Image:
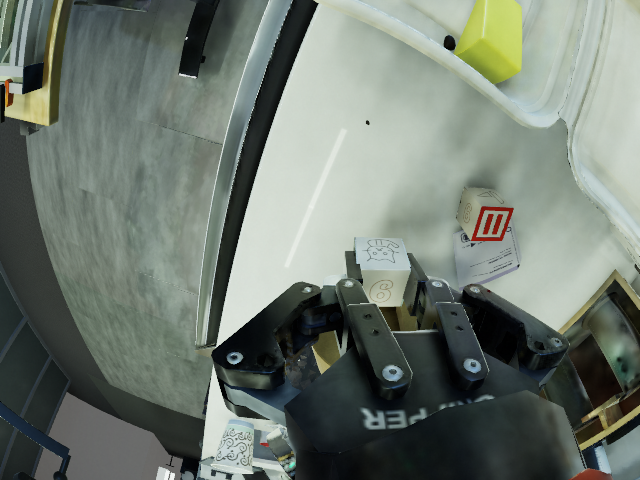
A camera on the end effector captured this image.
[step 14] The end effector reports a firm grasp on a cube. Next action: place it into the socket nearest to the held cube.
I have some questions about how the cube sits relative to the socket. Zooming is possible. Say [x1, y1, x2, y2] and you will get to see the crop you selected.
[290, 230, 450, 390]
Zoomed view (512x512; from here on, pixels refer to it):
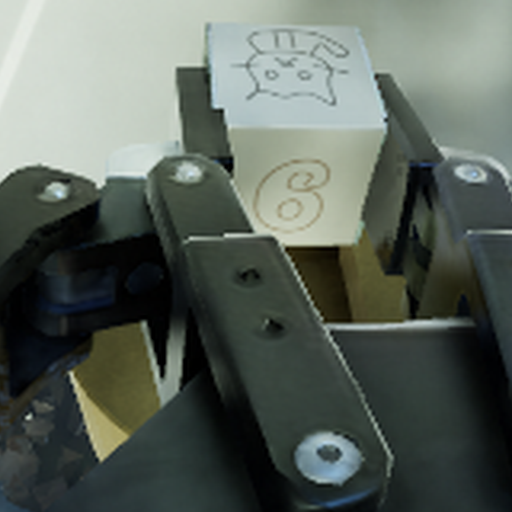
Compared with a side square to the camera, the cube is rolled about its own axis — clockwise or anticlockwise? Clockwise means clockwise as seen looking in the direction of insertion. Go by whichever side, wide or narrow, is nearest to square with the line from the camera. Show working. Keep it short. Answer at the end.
Across its leading end, its midline runs from (197, 188) to (346, 190)
Square to the camera, that would run from (198, 176) to (346, 202)
So it's rolled about 13° anticlockwise
Final answer: anticlockwise
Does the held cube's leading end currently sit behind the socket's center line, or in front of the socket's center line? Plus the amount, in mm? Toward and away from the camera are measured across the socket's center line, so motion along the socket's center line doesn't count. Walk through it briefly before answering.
Leading end at (272, 189), socket at (279, 274)
Gap along the axis ≈ 23.8 mm
Pushed straight in, it lands at (273, 265)
Its miss has a component of 9.0 px away from the viewer
Scale that way ≈ 3.58 px/mm
Offset = 9.0 / 3.58 = 2.5 mm
Final answer: behind, 2.5 mm
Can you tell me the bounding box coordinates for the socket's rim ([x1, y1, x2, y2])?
[196, 208, 370, 346]
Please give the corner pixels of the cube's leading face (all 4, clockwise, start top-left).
(195, 137), (335, 140), (357, 246), (200, 245)
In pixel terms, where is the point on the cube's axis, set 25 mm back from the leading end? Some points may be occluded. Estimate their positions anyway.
(289, 91)
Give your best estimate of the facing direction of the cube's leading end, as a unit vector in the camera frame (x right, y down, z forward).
[0.00, 0.82, 0.58]
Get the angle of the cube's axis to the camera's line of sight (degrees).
46°
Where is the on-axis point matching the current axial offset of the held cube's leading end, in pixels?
(279, 198)
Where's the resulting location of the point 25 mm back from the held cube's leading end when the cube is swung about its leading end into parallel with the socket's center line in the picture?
(270, 93)
